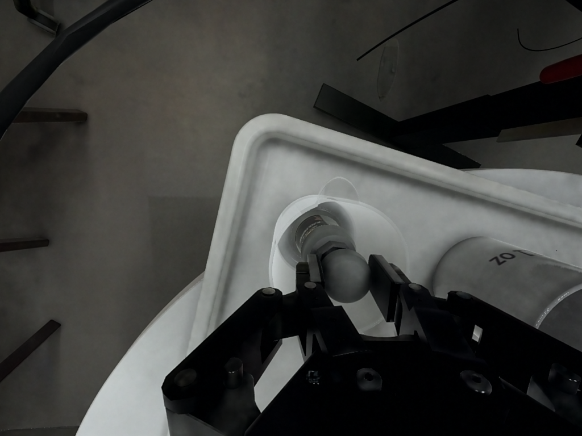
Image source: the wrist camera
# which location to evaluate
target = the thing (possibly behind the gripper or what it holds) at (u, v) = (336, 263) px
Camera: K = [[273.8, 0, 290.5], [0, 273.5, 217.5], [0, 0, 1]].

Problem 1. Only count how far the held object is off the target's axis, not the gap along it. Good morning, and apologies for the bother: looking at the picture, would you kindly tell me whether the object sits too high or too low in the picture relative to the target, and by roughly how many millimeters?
Too low, by 5.1 mm

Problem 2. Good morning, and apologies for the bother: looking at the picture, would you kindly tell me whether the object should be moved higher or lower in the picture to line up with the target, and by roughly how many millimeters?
Higher, by 5.1 mm

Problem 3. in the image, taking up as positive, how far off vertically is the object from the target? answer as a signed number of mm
-5.1 mm

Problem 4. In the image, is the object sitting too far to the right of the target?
Yes

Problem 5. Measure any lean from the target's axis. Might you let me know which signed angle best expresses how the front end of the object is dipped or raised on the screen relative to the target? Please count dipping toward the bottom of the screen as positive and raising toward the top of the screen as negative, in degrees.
+7°

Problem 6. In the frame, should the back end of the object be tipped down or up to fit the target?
down

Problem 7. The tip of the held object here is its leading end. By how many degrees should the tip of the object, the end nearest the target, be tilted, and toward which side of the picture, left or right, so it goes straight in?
5° to the left

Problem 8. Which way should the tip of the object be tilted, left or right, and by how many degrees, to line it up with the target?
Left, 5 degrees

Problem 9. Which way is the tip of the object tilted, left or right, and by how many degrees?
Right, 5 degrees
